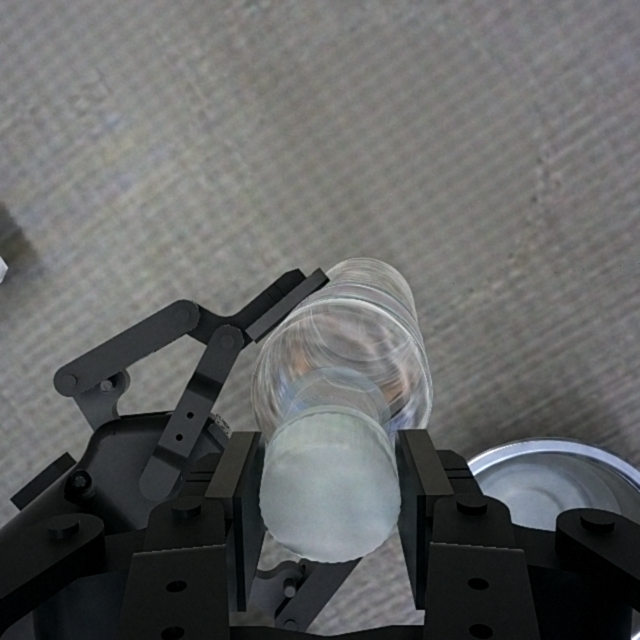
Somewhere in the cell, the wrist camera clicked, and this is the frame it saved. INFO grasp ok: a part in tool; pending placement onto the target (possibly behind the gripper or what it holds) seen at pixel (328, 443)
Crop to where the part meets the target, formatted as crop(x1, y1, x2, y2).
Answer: crop(210, 350, 440, 580)
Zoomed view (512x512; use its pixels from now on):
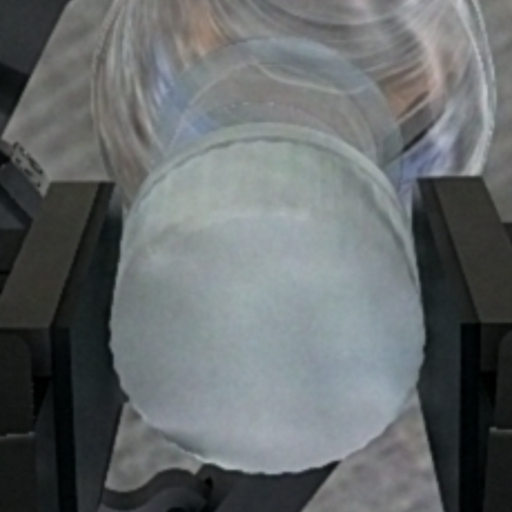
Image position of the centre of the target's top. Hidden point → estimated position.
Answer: [262, 207]
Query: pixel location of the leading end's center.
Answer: [267, 256]
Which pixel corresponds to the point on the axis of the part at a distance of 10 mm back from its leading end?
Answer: [265, 310]
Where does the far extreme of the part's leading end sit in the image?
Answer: [237, 380]
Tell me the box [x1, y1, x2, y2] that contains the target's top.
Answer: [153, 101, 374, 310]
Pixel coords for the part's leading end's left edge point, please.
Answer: [120, 229]
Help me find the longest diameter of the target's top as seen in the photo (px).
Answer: 222 px
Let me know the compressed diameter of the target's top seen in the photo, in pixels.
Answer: 207 px
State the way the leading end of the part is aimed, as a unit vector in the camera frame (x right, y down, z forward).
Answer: [0.03, -0.32, 0.95]
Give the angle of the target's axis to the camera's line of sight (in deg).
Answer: 21.3 degrees
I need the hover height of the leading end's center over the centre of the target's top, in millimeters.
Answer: 14.2 mm
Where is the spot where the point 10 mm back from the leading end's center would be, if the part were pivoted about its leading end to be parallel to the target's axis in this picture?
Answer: [258, 296]
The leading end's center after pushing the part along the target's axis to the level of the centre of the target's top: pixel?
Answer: [277, 207]
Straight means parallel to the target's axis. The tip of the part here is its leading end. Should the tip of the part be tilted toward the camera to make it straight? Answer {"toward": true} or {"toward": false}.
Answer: {"toward": false}
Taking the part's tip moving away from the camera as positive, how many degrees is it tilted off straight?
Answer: -7.3°
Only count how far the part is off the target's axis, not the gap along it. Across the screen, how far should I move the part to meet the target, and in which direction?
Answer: 1.6 mm to the left
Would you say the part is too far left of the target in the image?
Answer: No
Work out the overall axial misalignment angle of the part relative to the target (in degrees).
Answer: 9.1 degrees
